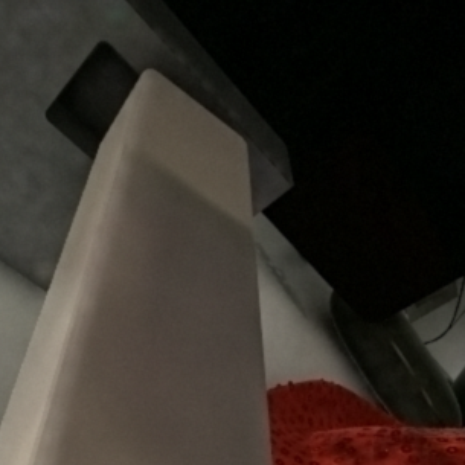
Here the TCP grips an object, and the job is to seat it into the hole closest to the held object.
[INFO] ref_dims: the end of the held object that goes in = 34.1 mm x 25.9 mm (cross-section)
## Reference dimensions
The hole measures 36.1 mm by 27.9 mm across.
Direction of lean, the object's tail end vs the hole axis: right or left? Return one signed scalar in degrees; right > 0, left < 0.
-0.9
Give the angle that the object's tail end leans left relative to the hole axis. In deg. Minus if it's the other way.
+0.9
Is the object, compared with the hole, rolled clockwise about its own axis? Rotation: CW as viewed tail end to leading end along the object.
No
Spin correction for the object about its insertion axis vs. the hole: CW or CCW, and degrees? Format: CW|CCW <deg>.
CW 9.7
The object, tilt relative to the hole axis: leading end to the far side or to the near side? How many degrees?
Far side, 1.1 degrees
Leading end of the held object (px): [173, 142]
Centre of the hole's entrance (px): [121, 126]
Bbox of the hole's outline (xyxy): [42, 36, 199, 198]
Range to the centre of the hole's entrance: 16.4 cm
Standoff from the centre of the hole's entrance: 5.4 mm
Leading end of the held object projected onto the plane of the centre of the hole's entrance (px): [174, 133]
